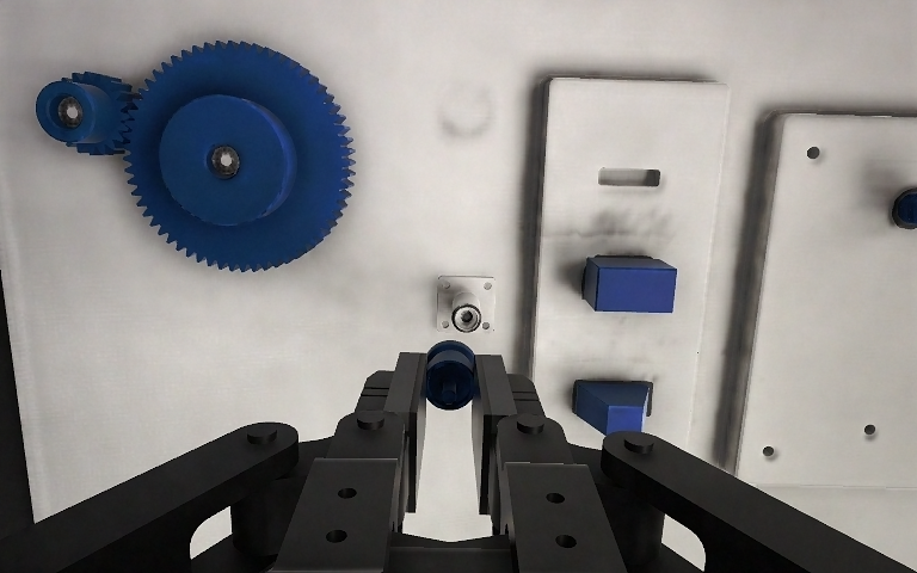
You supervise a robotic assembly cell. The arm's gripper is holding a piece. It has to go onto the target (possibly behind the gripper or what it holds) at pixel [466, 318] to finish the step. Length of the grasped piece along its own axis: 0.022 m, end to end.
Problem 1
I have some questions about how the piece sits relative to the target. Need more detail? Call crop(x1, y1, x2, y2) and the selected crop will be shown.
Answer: crop(380, 240, 560, 420)
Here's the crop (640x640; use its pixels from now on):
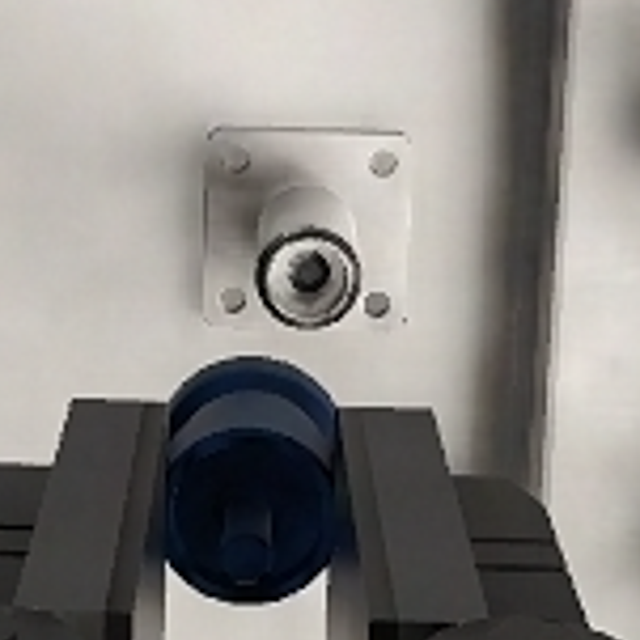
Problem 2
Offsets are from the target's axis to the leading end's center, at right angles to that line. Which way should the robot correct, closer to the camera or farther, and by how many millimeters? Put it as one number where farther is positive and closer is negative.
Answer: -10.7 mm
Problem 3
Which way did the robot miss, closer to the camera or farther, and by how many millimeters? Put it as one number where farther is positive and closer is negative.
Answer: +10.7 mm
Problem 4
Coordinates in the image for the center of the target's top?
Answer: (308, 279)
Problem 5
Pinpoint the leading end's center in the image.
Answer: (251, 444)
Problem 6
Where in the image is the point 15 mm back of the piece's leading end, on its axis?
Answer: (248, 520)
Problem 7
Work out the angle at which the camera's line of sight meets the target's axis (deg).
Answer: 16
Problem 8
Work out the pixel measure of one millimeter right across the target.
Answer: 12.7
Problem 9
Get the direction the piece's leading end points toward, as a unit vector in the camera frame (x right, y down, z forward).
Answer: [0.00, -0.23, 0.97]
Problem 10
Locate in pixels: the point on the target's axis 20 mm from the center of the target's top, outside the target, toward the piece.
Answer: (312, 356)
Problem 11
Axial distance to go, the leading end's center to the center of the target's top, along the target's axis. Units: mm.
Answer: 8.1 mm
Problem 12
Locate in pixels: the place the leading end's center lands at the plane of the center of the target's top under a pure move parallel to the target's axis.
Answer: (252, 409)
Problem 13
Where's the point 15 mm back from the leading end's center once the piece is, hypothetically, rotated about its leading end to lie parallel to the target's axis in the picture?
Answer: (248, 517)
